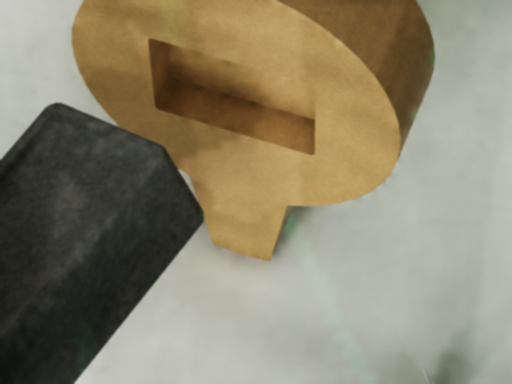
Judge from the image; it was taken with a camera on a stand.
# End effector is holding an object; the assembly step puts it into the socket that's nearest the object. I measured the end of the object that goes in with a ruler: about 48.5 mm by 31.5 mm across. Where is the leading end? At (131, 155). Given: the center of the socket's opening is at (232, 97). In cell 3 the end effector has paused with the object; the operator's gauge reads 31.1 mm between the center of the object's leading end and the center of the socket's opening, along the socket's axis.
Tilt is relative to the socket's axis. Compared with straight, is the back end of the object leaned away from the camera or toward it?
Away from the camera
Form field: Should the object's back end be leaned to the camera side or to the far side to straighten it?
The back end should be leaned 12° to the camera side.
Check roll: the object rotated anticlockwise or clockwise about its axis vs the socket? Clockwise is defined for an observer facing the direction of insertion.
anticlockwise
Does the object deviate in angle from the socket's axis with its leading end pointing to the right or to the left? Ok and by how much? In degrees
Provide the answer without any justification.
right, 12 degrees
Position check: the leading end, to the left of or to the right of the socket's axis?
left
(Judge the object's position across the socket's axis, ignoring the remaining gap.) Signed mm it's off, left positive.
18.8 mm
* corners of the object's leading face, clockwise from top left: (55, 98), (166, 145), (207, 212), (99, 164)
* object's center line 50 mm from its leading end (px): (22, 287)
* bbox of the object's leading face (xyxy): [55, 98, 207, 212]
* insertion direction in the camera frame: [0.36, -0.78, 0.52]
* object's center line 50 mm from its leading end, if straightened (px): (60, 295)
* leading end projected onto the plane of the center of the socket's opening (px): (172, 74)
